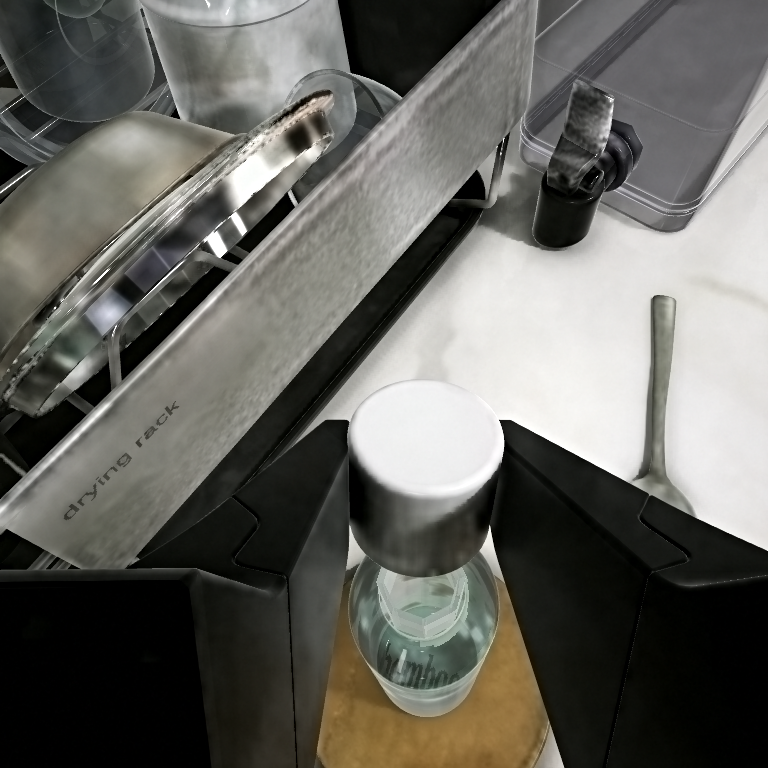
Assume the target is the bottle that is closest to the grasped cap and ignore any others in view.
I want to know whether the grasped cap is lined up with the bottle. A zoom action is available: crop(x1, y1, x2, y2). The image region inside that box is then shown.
crop(280, 330, 640, 690)
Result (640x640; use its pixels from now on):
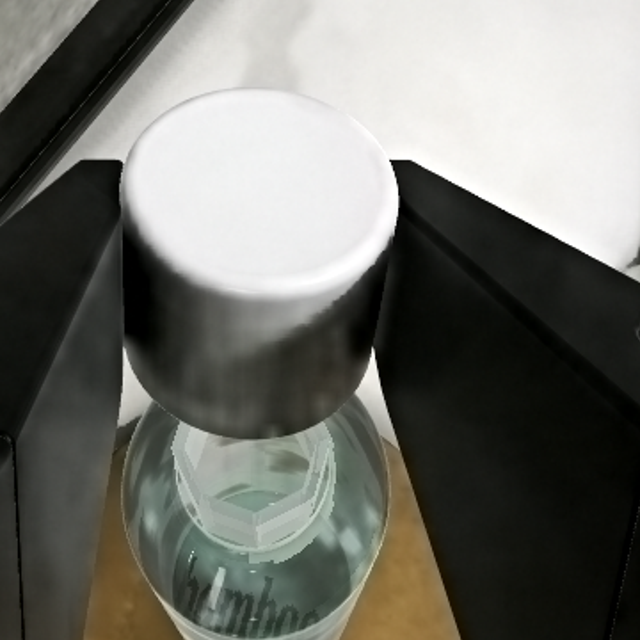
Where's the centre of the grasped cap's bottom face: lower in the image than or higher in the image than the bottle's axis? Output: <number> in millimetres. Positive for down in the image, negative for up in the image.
-3.7
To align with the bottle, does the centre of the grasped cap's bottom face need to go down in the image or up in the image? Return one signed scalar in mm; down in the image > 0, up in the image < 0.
3.7
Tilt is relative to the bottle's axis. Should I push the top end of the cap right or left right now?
Left
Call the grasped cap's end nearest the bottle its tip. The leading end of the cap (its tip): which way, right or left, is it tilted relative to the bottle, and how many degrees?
Left, 4°
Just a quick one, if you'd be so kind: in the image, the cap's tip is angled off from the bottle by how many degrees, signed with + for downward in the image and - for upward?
+17°
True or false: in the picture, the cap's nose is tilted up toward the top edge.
False
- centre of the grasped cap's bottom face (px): [247, 329]
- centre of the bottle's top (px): [250, 442]
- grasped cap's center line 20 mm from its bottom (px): [258, 186]
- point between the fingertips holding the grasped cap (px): [223, 214]
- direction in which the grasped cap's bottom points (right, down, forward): [-0.01, 0.72, 0.70]
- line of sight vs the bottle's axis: 13 degrees
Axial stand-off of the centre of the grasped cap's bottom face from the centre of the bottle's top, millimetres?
Unclear from nearly end-on: about 21 to 36 mm. A look from the side would settle it.
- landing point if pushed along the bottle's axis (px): [251, 409]
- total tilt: 17 degrees
